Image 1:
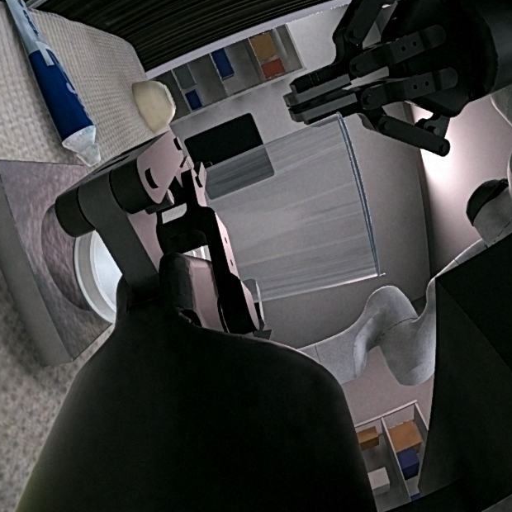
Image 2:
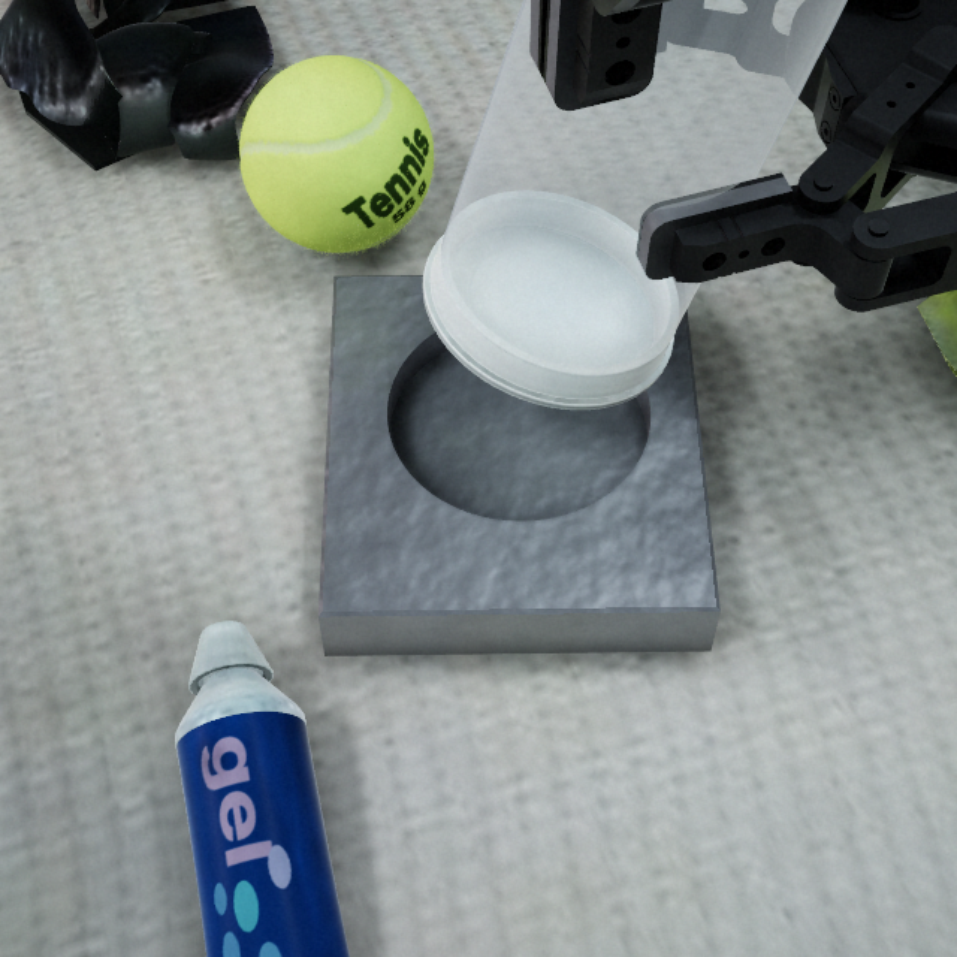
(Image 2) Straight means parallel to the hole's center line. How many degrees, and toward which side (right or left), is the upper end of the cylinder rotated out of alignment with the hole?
15° to the right

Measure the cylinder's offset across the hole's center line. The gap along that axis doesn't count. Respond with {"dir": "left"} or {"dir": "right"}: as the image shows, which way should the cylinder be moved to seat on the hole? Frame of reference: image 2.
{"dir": "left"}

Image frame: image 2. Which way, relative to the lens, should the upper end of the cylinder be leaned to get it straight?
Toward the lens

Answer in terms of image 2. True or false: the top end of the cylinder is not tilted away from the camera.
False

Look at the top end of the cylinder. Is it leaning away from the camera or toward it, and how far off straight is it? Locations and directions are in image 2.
Away from the camera, 5 degrees

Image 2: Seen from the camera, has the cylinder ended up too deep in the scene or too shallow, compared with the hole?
Too deep
